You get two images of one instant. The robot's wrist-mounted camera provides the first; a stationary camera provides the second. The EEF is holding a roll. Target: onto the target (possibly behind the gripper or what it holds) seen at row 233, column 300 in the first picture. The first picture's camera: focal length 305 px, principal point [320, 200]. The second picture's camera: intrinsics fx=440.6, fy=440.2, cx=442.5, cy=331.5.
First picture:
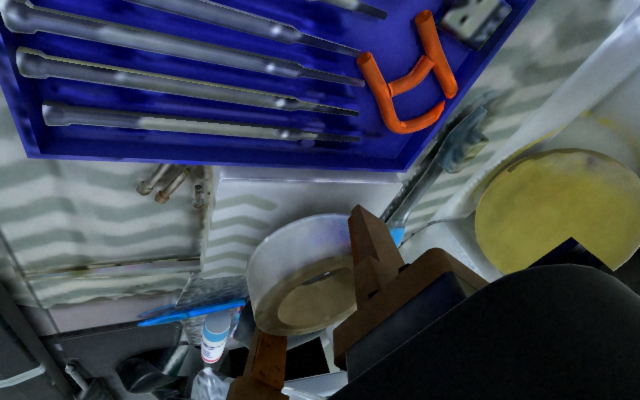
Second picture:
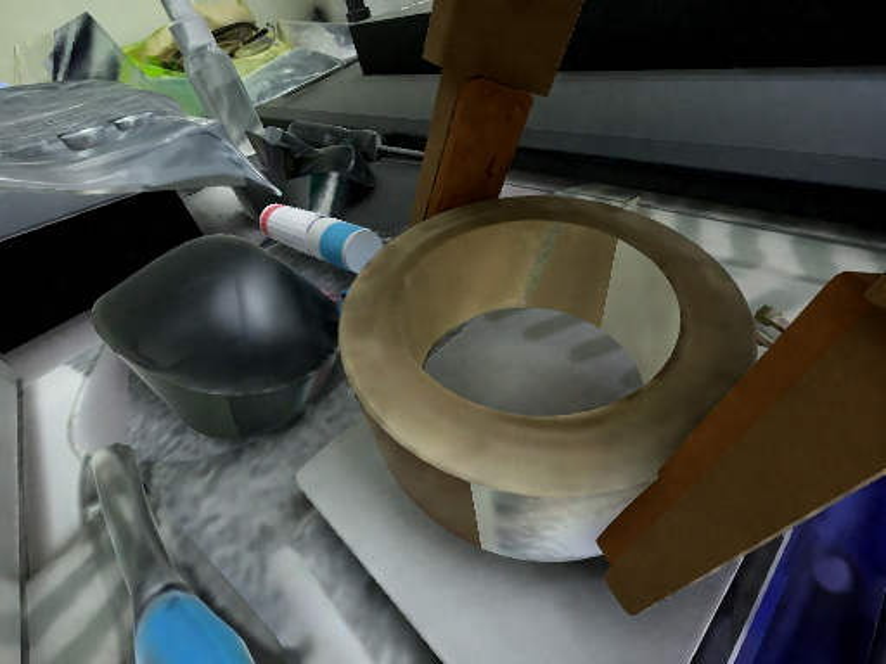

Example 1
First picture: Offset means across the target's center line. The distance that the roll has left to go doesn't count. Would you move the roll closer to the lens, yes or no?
Yes
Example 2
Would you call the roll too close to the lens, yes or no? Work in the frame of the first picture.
No
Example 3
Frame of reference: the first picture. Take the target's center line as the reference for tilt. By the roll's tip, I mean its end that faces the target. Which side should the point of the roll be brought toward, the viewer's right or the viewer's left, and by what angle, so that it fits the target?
The viewer's right, 3°
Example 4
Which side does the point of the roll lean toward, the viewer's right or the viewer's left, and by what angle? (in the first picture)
The viewer's left, 3°
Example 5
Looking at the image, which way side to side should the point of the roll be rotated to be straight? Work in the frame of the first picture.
Right
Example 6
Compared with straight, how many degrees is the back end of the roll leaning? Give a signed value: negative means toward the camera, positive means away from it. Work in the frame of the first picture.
-7°
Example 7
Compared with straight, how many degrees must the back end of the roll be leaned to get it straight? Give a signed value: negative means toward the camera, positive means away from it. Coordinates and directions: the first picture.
+7°
